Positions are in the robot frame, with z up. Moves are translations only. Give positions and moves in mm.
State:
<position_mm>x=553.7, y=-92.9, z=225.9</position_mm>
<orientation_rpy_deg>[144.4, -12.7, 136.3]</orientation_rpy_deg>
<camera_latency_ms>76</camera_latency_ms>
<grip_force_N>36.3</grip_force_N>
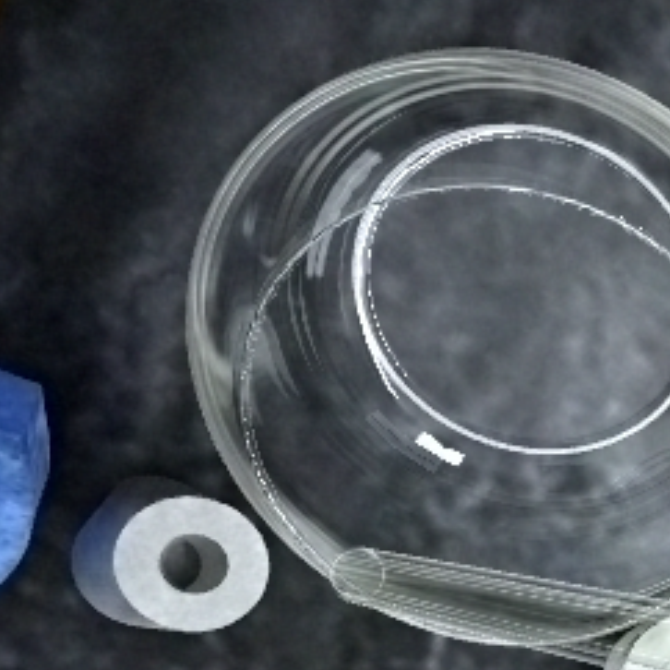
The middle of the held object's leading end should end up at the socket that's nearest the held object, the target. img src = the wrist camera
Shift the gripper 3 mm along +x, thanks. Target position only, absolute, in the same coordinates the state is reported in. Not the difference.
x=556.7, y=-92.9, z=225.9
